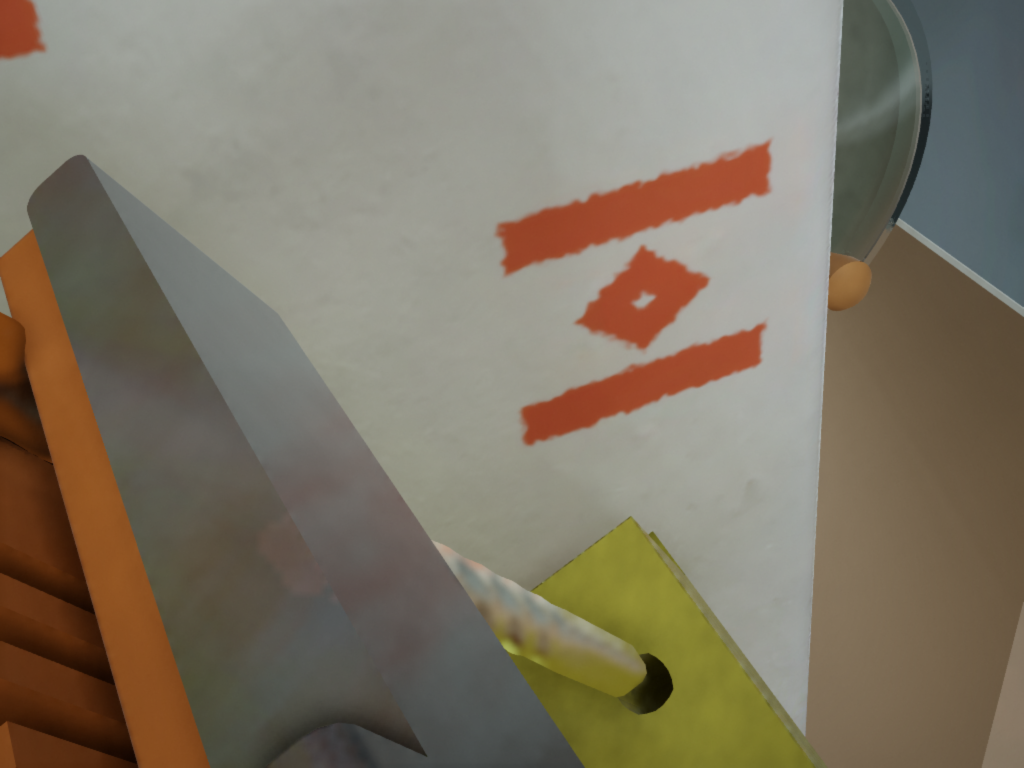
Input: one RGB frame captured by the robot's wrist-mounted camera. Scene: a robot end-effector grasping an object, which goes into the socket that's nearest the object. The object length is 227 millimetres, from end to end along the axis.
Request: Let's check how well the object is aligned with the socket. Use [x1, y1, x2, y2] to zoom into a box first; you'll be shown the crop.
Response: [550, 538, 780, 768]
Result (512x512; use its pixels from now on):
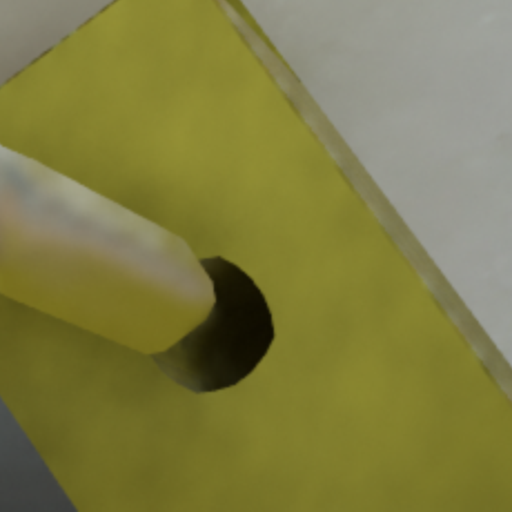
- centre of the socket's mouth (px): [208, 324]
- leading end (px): [163, 294]
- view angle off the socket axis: 14°
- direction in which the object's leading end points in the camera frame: [0.39, 0.35, 0.85]
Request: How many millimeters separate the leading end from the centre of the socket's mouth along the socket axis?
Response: Can't tell exactly when looking along the axis: probably 10 to 27 mm. A side view would help.
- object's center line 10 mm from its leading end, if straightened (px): [114, 266]
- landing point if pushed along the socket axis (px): [244, 342]
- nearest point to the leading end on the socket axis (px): [123, 274]
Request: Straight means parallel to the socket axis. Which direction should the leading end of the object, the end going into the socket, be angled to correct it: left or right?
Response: left
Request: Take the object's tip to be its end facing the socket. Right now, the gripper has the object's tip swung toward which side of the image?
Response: Right
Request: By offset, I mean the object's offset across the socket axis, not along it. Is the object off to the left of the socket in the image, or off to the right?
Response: It's off to the right.
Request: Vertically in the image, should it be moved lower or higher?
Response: Higher
